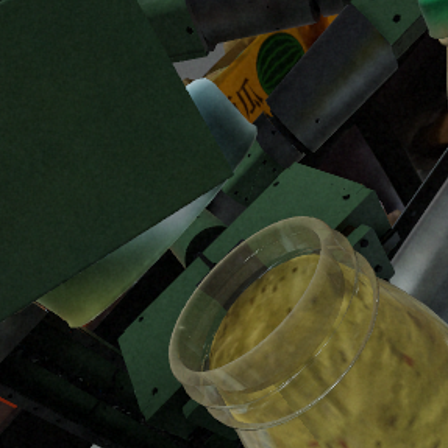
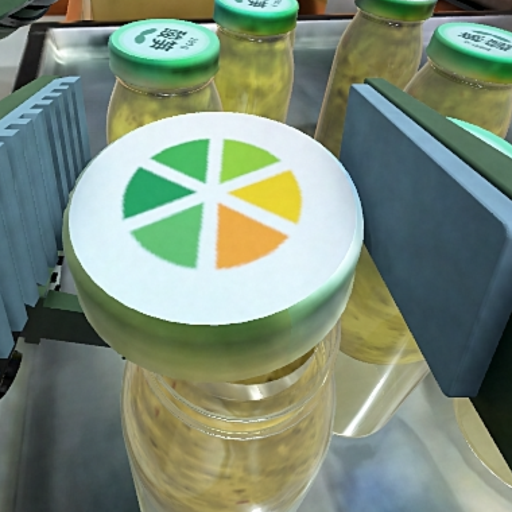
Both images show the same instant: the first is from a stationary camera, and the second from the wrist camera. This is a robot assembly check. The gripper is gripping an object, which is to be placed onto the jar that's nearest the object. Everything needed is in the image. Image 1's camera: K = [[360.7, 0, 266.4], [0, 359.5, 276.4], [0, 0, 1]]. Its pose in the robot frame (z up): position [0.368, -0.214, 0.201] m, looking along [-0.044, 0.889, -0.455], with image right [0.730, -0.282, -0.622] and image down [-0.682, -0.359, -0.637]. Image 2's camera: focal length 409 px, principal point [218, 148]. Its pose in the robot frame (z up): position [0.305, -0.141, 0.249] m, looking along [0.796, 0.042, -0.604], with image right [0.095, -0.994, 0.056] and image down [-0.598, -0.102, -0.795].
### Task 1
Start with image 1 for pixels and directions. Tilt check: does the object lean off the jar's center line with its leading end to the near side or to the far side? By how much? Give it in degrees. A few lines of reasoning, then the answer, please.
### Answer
If it were straight, the object would be seen about 80° from end-on
It's seen about 84° from end-on
Its tail end leans 84 - 80 = 4° to the far side, so its leading end points to the near side
Answer: 4° to the near side
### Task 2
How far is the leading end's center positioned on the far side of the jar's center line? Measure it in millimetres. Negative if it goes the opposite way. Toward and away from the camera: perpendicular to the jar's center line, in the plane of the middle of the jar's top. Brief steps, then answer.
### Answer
Image 1: leading end at [165, 223], jar at [241, 288]
Image 2: leading end at [214, 238], jar at [241, 292]
Let g be the gap along the axis, d the offset away from image 1's camera, and s the offset downward in image 1
s ≈ 0.9 mm
In image 1 it looks 20.5 mm out along the axis: 0.9 g + 0.43 d = 20.5
In image 2 it looks -6.7 mm across the axis (right is positive): -0.98 d + 0.22 s = -6.7
Solving: g = 19.4 mm, d = 7.0 mm
Answer: +7.0
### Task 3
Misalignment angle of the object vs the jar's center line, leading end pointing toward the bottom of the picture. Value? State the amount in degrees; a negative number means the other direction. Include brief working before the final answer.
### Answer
Leading end at [165, 223]
10 mm back along its center line: [124, 187]
If it were straight, that would be at [125, 186]
The difference has a component of 1.8 px toward the bottom of the picture
At about 5.23 px/mm, that's 1.8 / 5.23 = 0.3 mm
Its tail end leans asin(0.3 / 10) = 2° that way, so its leading end points toward the top of the picture
Answer: -2
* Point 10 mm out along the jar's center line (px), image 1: [208, 257]
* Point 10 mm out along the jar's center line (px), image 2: [245, 264]
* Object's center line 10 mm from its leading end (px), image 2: [212, 202]
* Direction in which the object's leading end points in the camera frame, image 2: [0.02, 0.77, 0.63]
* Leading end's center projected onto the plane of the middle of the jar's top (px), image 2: [209, 295]
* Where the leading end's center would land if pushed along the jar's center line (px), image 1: [228, 282]
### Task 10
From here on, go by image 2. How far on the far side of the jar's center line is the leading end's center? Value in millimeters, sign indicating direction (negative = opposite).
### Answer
-2.1
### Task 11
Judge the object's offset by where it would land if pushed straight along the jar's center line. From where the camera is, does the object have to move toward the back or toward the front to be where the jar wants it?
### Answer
back
